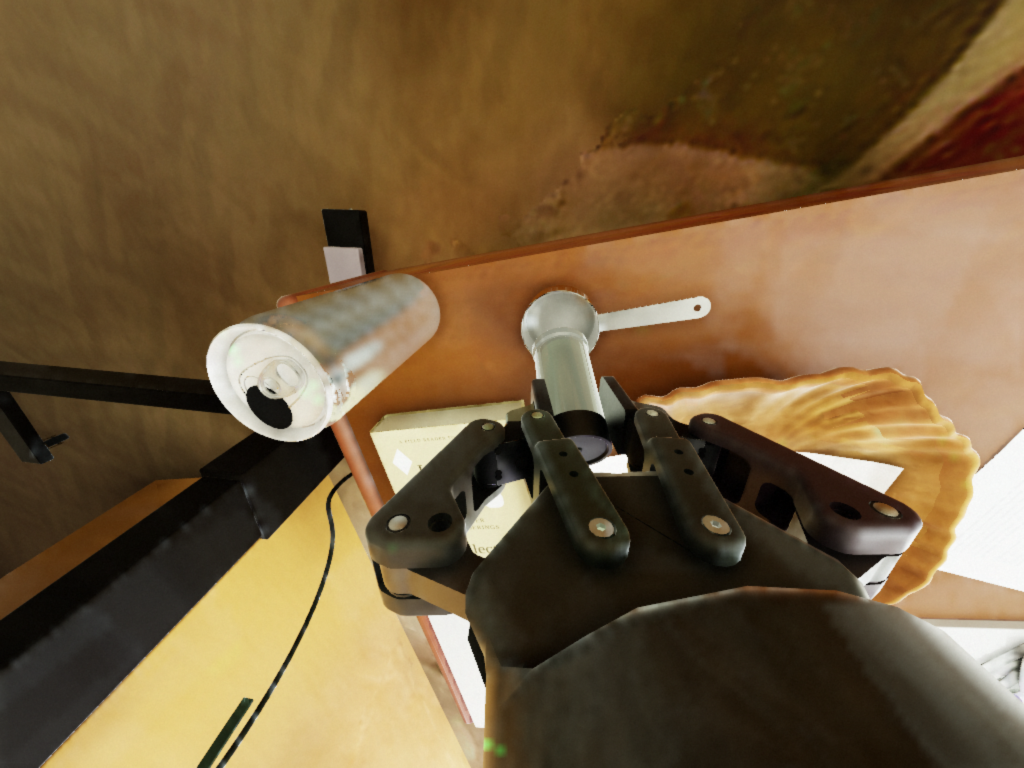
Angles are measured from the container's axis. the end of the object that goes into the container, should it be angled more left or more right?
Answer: right

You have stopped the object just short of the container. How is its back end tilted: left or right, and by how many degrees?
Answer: Right, 8°

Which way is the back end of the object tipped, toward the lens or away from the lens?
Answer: Away from the lens
